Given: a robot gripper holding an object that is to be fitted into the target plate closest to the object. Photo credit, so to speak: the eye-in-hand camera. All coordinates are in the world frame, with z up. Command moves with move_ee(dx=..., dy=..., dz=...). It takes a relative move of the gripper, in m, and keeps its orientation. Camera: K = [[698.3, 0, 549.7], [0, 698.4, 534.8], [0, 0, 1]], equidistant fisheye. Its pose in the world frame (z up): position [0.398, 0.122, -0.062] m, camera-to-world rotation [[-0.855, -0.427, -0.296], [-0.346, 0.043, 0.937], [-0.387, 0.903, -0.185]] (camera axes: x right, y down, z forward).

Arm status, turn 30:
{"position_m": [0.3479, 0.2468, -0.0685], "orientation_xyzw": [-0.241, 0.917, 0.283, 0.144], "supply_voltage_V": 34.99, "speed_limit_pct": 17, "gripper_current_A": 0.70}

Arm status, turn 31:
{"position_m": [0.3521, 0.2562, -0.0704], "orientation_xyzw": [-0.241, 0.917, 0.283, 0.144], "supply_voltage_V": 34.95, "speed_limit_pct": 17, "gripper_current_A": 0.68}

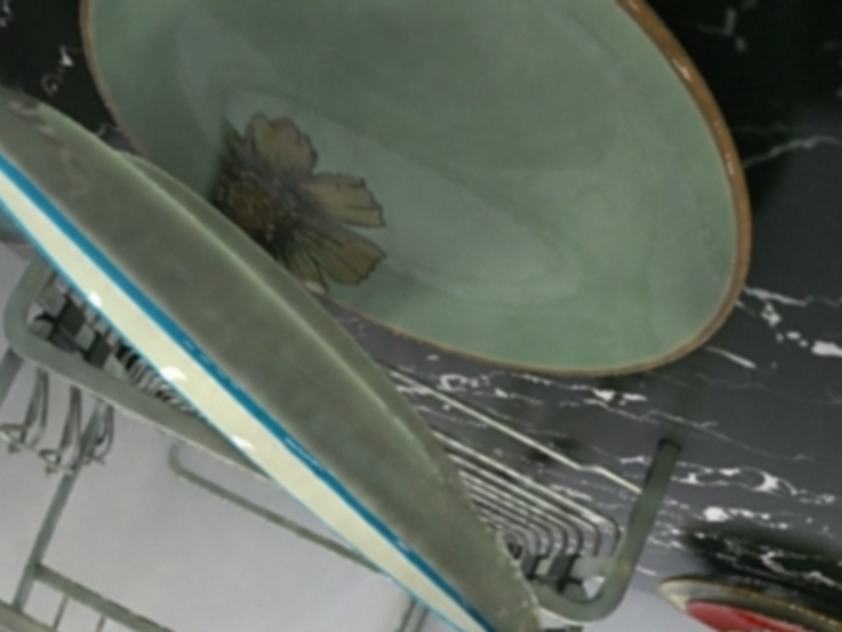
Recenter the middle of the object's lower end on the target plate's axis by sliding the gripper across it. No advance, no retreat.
move_ee(dx=0.0002, dy=-0.0086, dz=0.0000)
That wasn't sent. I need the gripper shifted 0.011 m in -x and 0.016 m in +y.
move_ee(dx=-0.0110, dy=0.0160, dz=0.0000)
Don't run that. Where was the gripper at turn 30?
[0.3479, 0.2468, -0.0685]
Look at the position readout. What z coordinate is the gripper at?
-0.0704
